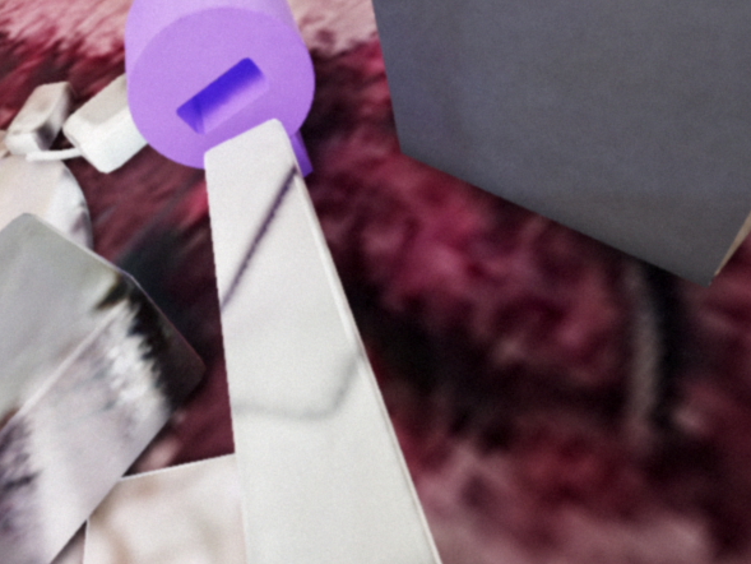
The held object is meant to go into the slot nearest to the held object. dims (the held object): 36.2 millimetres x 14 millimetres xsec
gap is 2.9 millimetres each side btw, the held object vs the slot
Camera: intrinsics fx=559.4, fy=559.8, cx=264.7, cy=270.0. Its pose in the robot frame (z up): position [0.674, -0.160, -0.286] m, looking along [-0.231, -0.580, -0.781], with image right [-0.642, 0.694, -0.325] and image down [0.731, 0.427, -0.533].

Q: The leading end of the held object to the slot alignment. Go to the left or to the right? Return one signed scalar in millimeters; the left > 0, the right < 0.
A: +5.0
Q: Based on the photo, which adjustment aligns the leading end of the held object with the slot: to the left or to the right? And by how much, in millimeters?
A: Left, 5.0 mm
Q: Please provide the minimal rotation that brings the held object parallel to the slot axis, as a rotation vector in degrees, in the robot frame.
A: [-9, 7, -2]
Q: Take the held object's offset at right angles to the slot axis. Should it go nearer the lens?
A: Yes
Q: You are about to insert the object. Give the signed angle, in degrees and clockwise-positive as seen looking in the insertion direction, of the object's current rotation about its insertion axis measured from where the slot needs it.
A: +12.0°
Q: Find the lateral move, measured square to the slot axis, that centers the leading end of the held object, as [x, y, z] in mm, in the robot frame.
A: [2.7, -2.0, 8.5]
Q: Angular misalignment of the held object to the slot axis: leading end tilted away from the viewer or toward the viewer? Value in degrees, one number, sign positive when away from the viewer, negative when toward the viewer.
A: +11.9
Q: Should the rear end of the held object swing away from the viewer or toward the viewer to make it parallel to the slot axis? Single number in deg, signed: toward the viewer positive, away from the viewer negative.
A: -11.9
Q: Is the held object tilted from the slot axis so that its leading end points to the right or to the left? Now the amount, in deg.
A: Right, 0.4 degrees
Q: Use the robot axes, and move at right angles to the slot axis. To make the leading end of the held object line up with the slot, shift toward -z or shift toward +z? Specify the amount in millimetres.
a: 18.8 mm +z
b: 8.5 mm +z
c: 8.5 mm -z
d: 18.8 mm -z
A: b
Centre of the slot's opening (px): (223, 98)
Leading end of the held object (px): (245, 145)
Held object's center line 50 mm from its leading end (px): (260, 210)
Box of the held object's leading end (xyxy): [205, 117, 286, 172]
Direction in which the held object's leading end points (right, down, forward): [-0.14, -0.64, 0.75]
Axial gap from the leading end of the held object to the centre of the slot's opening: 25.4 mm
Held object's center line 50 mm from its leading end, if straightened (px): (266, 230)
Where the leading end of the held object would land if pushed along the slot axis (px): (237, 110)
